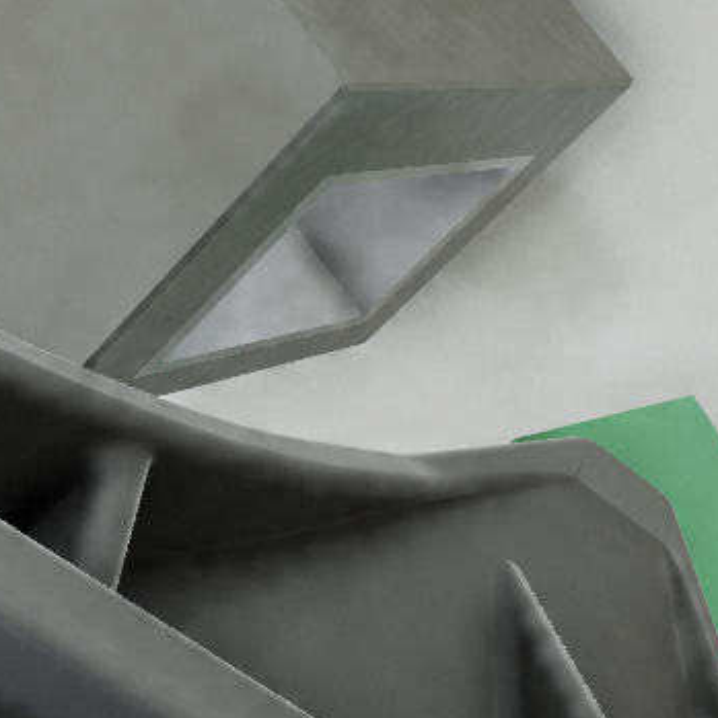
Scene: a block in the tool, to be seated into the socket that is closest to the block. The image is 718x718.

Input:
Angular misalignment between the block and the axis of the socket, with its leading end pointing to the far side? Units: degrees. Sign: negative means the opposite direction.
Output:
2
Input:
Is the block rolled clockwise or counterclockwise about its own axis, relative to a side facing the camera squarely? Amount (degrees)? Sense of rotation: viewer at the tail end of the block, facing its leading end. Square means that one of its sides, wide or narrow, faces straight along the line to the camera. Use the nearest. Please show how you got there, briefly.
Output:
Across its leading end, its midline runs from (433, 548) to (612, 413)
Square to the camera, that would run from (411, 551) to (629, 416)
So it's rolled about 30° counterclockwise
Answer: Counterclockwise, 30°
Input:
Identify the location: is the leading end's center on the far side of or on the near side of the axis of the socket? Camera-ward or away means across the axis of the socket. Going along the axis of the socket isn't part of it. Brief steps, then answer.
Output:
Leading end at (520, 483), socket at (348, 259)
Gap along the axis ≈ 34.2 mm
Pushed straight in, it lands at (327, 225)
Its miss has a component of 39.6 px to the near side
Scale that way ≈ 2.58 px/mm
Offset = 39.6 / 2.58 = 15.3 mm
Answer: Near side
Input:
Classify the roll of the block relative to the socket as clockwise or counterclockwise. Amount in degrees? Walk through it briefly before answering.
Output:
Across its leading end, its midline runs from (433, 548) to (612, 413)
Matched to the socket, that would run from (433, 549) to (613, 413)
So it's rolled about 0°
Answer: 0°
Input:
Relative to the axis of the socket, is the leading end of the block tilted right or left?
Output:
Right
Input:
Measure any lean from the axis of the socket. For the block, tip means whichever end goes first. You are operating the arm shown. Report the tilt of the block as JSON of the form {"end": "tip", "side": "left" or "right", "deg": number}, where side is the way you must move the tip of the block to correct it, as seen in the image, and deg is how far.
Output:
{"end": "tip", "side": "left", "deg": 5}
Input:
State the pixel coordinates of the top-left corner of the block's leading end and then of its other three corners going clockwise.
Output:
(326, 584), (515, 437), (693, 394), (523, 519)
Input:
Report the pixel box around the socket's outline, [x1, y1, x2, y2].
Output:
[160, 166, 516, 363]
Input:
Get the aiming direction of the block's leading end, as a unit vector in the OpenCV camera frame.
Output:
[-0.51, -0.81, 0.29]
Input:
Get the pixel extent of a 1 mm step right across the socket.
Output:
8.7
